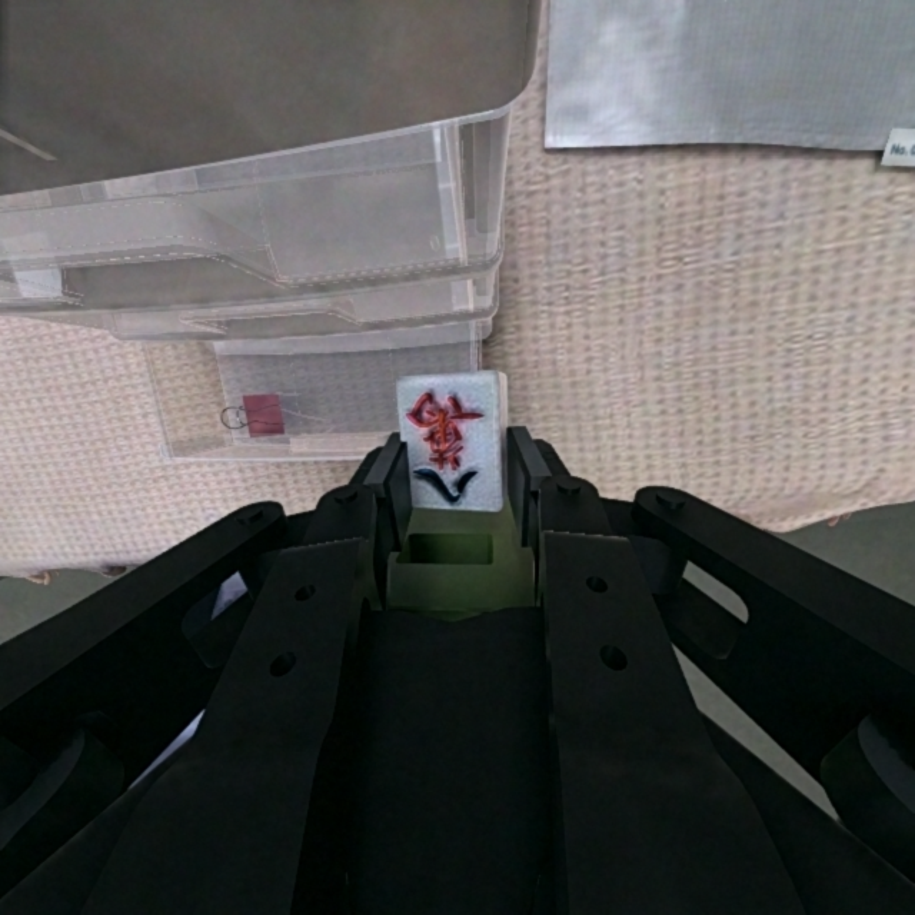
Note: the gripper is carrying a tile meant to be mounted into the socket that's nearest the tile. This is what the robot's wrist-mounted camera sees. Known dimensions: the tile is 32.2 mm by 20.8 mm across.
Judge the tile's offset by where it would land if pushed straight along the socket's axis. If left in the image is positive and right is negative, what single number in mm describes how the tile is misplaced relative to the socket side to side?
-5 mm

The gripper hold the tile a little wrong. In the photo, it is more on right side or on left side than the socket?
Right side

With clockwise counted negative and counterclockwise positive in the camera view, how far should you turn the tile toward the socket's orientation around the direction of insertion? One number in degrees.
+11°

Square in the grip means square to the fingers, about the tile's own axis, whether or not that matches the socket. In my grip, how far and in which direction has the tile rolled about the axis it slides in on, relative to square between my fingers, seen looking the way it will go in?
14° clockwise

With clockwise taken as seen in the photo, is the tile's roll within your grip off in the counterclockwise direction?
No
